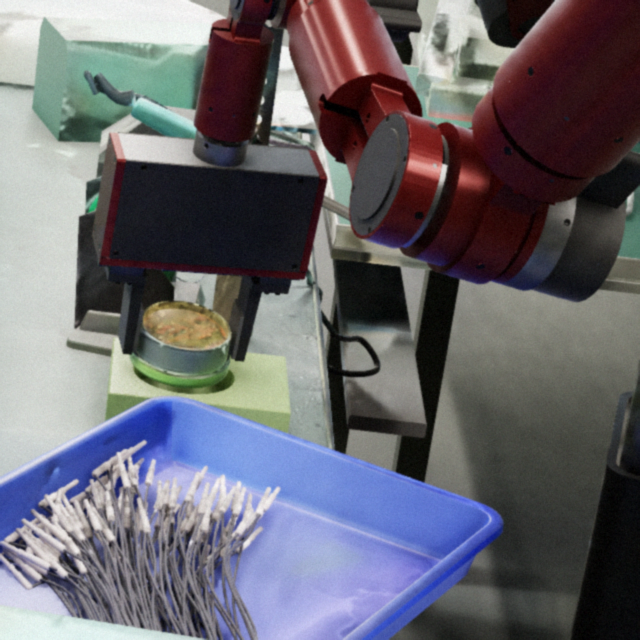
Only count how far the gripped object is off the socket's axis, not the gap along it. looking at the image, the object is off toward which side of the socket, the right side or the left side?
the left side
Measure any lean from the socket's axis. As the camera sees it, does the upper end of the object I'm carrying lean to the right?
Yes
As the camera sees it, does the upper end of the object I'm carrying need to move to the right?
No
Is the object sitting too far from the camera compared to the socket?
Yes
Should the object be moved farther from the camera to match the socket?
No
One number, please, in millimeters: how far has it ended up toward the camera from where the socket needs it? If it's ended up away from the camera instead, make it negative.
-4.7 mm
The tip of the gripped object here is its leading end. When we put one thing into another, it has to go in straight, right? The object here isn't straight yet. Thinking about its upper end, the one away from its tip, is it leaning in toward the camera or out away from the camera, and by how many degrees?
In toward the camera, 10 degrees.
